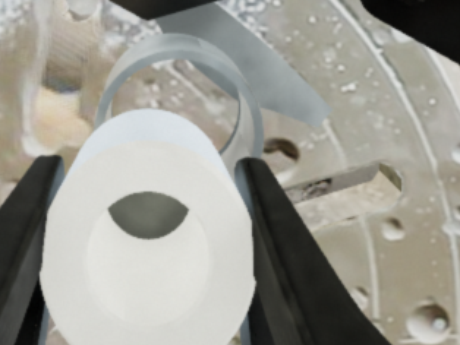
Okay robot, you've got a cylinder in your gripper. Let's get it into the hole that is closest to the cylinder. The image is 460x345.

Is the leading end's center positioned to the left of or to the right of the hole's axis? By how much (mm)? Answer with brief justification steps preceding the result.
Leading end at (148, 189), hole at (178, 135)
Gap along the axis ≈ 5.6 mm
Pushed straight in, it lands at (148, 177)
Its miss has a component of 31.0 px to the left
Scale that way ≈ 4.32 px/mm
Offset = 31.0 / 4.32 = 7.2 mm
=> 7.2 mm left
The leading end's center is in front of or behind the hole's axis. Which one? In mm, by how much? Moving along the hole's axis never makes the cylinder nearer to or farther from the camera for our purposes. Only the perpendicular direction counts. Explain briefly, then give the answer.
Leading end at (148, 189), hole at (178, 135)
Gap along the axis ≈ 5.6 mm
Pushed straight in, it lands at (148, 177)
Its miss has a component of 42.0 px away from the viewer
Scale that way ≈ 4.36 px/mm
Offset = 42.0 / 4.36 = 9.6 mm
=> 9.6 mm behind
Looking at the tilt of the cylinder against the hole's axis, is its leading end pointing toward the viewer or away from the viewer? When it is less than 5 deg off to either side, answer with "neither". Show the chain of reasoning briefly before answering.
If it were straight, the cylinder would be seen about 26° from end-on
It's seen about 17° from end-on
Its back end leans 26 - 17 = 9° toward the viewer, so its leading end points away from the viewer
=> Away
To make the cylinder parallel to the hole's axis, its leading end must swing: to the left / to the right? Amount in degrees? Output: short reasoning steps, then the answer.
Leading end at (148, 189)
30 mm back along its center line: (147, 252)
If it were straight, that would be at (145, 283)
The difference has a component of 3.7 px to the right
At about 6.26 px/mm, that's 3.7 / 6.26 = 0.6 mm
Its back end leans asin(0.6 / 30) = 1° that way, so its leading end points to the left
=> 1 deg right
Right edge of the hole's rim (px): (254, 133)
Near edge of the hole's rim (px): (176, 58)
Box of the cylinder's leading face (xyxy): [70, 108, 226, 275]
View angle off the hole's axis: 21 deg
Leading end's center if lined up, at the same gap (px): (179, 144)
